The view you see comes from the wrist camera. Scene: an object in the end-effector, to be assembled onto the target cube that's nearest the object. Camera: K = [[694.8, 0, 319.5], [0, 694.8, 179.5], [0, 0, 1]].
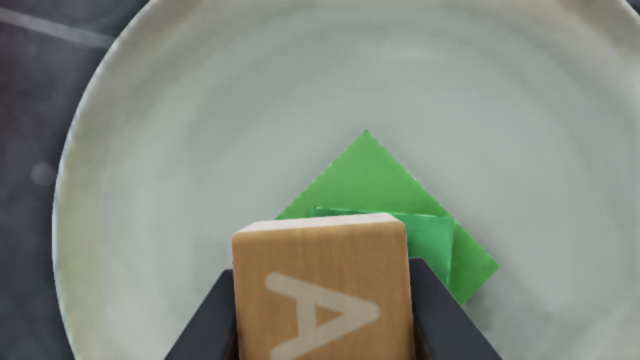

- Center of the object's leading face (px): (325, 287)
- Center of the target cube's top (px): (377, 285)
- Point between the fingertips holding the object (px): (315, 282)
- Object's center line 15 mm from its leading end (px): (324, 300)
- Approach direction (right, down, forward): [0.03, 0.02, 1.00]
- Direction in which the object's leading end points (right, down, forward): [0.02, 0.00, 1.00]
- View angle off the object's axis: 9 deg
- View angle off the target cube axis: 8 deg

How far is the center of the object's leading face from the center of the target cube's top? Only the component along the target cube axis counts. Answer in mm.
Unclear when looking along the axis: about 3 to 19 mm. A look from the side would help.
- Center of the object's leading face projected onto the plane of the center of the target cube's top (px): (326, 283)
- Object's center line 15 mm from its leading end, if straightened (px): (324, 298)

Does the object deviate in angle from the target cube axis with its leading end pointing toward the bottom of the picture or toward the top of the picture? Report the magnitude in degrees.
Up, 1 deg

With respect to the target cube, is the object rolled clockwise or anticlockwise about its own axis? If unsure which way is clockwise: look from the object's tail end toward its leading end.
Anticlockwise

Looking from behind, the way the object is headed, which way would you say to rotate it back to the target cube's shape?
Clockwise.
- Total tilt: 1 deg
